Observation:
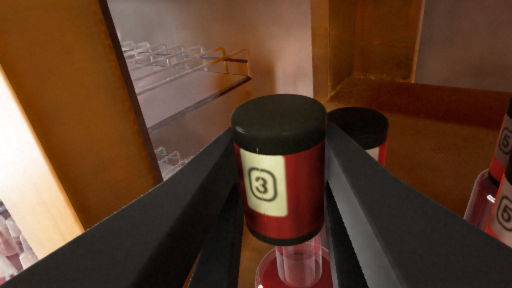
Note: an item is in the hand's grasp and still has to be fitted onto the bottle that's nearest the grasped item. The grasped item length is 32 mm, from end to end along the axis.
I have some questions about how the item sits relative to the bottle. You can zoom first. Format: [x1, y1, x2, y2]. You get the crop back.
[160, 58, 390, 288]
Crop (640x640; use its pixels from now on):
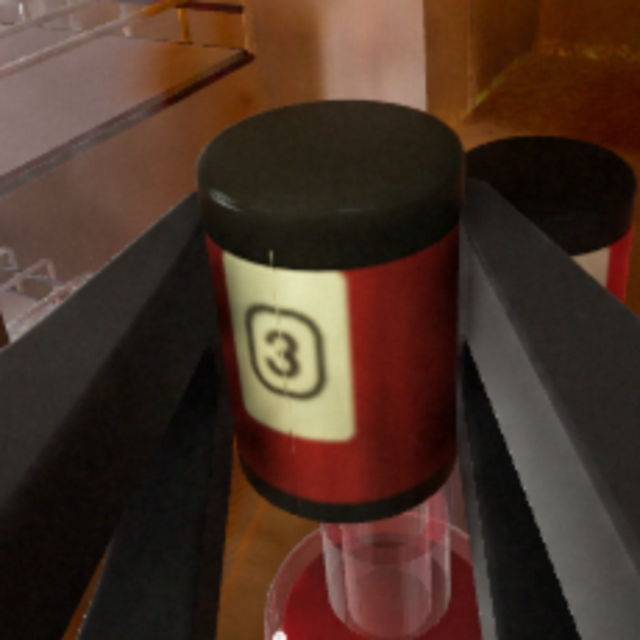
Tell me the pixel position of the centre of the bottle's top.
(383, 512)
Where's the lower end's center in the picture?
(346, 440)
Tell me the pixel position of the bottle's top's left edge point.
(319, 515)
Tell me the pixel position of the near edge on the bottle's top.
(388, 565)
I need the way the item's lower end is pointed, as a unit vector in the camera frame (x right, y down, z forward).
[0.09, 0.87, 0.49]
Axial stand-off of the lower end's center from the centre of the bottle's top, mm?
9 mm
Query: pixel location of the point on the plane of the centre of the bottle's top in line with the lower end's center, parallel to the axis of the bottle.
(352, 503)
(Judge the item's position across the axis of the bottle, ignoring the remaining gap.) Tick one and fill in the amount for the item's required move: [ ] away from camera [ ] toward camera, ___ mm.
Toward camera, 1 mm
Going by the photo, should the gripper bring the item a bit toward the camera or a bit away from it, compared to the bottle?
A bit toward the camera, 1 mm.
